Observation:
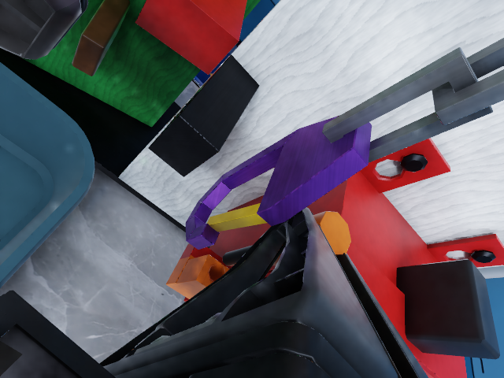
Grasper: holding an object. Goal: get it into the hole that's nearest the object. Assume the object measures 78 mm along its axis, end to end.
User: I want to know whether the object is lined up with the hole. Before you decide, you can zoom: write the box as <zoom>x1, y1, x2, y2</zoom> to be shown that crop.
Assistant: <zoom>160, 220, 260, 320</zoom>
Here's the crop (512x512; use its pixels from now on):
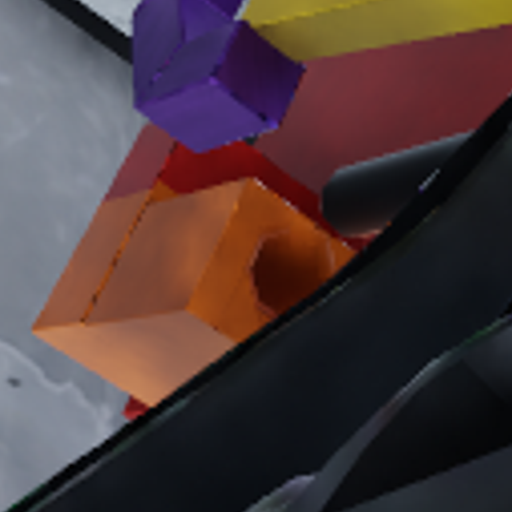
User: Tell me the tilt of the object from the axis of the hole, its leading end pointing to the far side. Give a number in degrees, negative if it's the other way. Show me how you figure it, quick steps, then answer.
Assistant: Leading end at (333, 207)
10 mm back along its center line: (381, 195)
If it were straight, that would be at (389, 193)
The difference has a component of 7.9 px to the near side
At about 7.65 px/mm, that's 7.9 / 7.65 = 1.0 mm
Its tail end leans asin(1.0 / 10) = 6° that way, so its leading end points to the far side
So: 6
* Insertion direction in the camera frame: [-0.65, 0.32, 0.69]
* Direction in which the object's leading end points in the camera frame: [-0.57, 0.31, 0.76]
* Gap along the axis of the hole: 10.1 mm
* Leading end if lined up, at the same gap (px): (344, 262)
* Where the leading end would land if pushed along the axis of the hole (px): (281, 219)
